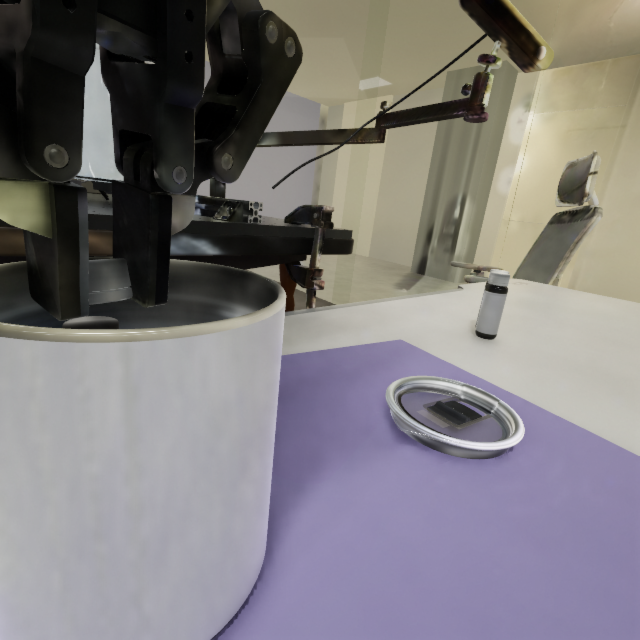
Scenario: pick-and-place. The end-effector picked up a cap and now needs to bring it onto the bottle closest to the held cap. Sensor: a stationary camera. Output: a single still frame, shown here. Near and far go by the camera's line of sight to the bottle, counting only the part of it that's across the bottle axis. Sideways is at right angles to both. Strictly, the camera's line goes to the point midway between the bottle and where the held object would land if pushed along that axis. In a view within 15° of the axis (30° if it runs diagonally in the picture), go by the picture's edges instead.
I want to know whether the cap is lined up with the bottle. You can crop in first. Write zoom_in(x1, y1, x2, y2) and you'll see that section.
zoom_in(10, 230, 130, 350)
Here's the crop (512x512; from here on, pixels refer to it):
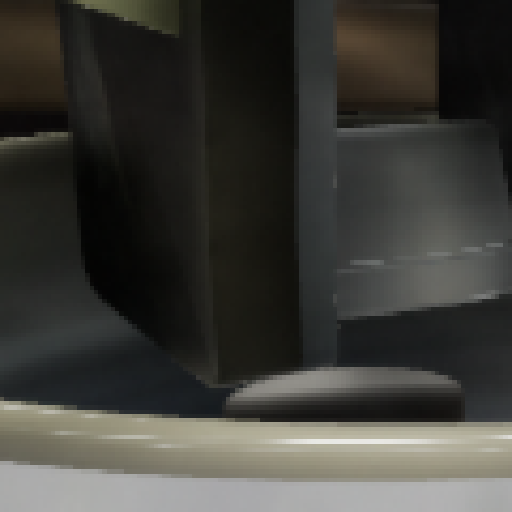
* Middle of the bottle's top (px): [348, 398]
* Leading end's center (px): [373, 301]
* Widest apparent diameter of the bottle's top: 240 px
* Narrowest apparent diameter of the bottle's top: 64 px
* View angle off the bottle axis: 72°
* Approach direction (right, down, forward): [-0.11, 0.95, 0.30]
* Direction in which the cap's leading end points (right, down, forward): [0.06, 0.98, 0.20]
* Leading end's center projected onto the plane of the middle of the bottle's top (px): [380, 390]
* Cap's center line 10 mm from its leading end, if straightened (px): [363, 176]

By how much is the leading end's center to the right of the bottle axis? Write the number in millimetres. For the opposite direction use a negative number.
2

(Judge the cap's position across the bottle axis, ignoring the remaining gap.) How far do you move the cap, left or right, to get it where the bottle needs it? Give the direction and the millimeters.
2 mm left

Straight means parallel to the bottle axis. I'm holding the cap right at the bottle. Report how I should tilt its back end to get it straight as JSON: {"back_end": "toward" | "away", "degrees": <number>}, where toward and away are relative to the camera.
{"back_end": "toward", "degrees": 10}

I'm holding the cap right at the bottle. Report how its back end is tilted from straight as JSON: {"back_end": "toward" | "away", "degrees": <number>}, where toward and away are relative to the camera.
{"back_end": "away", "degrees": 10}

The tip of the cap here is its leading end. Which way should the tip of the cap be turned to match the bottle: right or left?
Left
